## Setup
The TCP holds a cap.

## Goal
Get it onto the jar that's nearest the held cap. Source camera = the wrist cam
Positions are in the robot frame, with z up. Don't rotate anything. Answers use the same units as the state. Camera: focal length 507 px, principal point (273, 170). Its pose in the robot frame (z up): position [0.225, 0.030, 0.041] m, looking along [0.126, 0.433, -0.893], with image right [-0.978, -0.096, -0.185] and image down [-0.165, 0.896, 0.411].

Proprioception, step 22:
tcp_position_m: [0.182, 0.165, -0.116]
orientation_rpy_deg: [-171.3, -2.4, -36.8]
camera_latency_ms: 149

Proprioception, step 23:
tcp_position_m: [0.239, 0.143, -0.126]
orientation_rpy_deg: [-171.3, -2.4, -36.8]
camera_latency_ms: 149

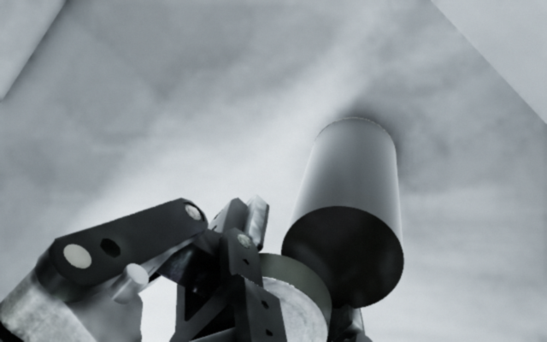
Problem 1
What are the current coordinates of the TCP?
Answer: [0.239, 0.143, -0.126]
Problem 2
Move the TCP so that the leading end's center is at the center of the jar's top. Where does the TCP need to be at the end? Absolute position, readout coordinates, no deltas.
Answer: [0.219, 0.124, -0.129]
